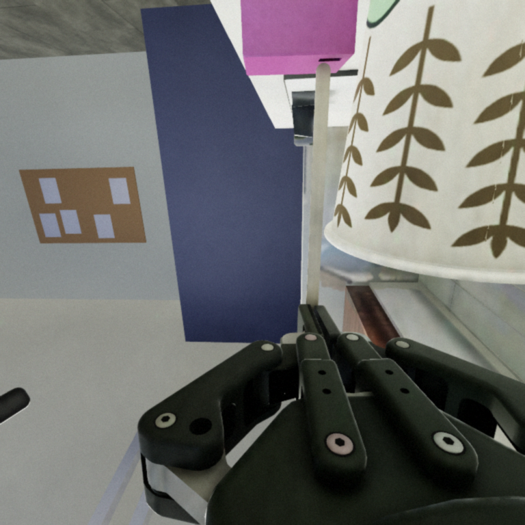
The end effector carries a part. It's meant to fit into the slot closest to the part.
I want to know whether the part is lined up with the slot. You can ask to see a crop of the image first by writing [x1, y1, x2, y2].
[270, 40, 370, 140]
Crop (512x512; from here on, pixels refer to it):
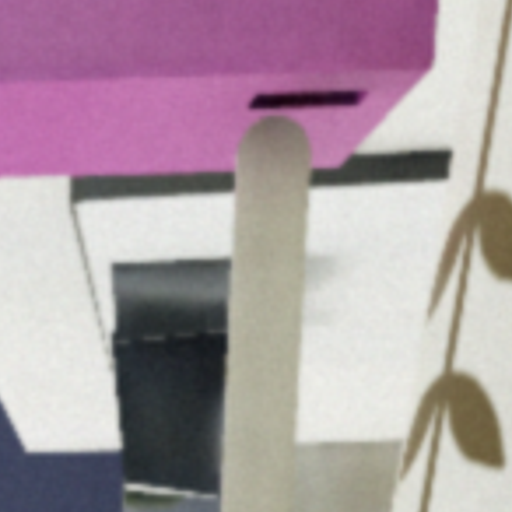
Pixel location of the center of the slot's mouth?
(308, 99)
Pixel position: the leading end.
(275, 117)
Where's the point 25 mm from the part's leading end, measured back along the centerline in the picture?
(260, 420)
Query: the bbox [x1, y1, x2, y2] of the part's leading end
[242, 113, 308, 120]
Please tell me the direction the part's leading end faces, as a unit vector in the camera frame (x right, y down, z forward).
[0.01, -0.97, -0.25]
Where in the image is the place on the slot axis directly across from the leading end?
(307, 117)
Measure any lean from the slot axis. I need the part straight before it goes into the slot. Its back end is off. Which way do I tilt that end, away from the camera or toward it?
Away from the camera.
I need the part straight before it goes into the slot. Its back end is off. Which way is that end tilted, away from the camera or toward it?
Toward the camera.
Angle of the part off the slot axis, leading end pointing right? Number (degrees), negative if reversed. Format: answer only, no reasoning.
+1
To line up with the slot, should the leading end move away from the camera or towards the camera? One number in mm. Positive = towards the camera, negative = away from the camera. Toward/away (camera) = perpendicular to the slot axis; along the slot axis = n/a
-0.9
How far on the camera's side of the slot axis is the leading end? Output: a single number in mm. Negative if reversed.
+0.9
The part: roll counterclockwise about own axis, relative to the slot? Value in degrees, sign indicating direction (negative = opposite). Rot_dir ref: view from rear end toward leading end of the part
-2
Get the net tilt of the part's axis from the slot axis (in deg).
6°
